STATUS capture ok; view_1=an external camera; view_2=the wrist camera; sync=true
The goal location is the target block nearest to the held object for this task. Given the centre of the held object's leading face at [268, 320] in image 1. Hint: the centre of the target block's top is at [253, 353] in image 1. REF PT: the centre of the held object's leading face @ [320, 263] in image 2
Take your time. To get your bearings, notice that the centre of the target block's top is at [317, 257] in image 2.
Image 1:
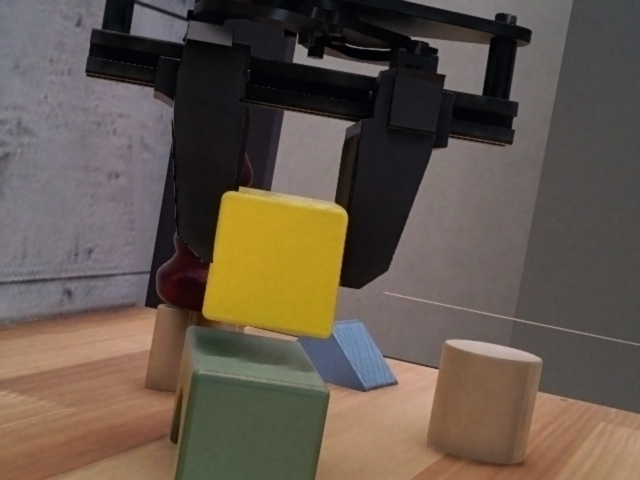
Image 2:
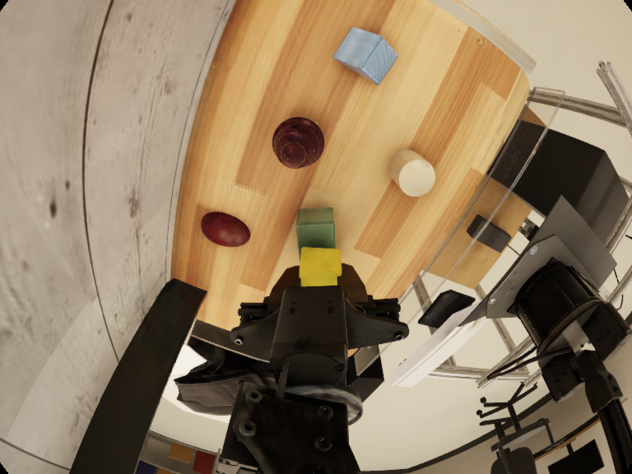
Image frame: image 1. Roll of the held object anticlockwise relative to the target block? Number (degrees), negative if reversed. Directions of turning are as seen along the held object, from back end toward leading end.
-7

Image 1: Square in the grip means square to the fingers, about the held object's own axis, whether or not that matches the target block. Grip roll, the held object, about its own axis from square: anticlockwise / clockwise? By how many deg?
7° clockwise
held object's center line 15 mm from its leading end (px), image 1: [278, 257]
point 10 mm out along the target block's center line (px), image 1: [260, 311]
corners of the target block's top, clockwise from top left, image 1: [187, 323], [301, 340], [332, 389], [193, 368]
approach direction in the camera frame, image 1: [-0.17, 0.98, 0.07]
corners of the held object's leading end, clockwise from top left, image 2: [301, 246], [340, 248], [337, 278], [300, 276]
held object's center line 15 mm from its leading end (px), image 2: [319, 275]
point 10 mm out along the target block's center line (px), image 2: [317, 264]
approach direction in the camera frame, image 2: [0.02, -0.51, 0.86]
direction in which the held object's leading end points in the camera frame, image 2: [0.02, -0.52, 0.85]
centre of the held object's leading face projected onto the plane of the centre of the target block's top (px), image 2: [320, 256]
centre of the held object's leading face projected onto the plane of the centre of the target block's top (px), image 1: [262, 354]
